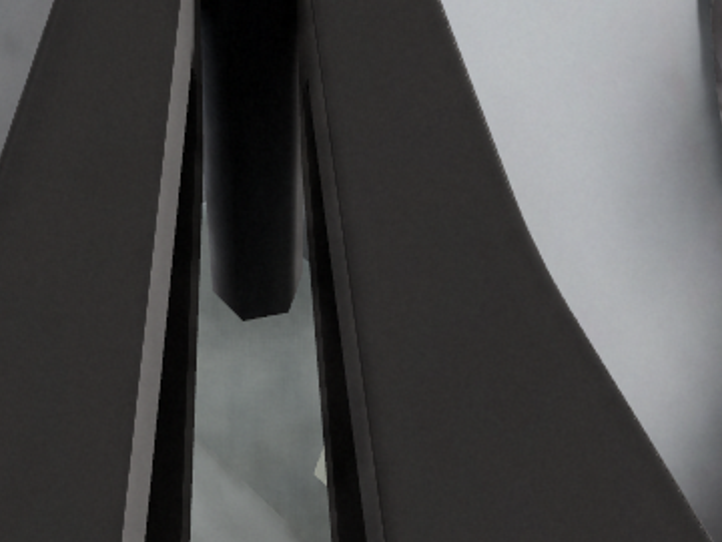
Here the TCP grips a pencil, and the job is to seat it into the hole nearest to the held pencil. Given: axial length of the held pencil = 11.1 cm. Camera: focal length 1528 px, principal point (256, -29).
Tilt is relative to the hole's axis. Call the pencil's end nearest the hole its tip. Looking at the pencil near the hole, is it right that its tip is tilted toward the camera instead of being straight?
No
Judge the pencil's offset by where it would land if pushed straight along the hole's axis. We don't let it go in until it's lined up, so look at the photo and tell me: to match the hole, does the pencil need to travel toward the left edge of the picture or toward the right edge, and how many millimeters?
Toward the right edge, 8.7 mm
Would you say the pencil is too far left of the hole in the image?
Yes
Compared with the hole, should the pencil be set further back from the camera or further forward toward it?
Further forward
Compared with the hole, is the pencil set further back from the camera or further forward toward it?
Further back
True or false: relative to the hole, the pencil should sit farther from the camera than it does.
False
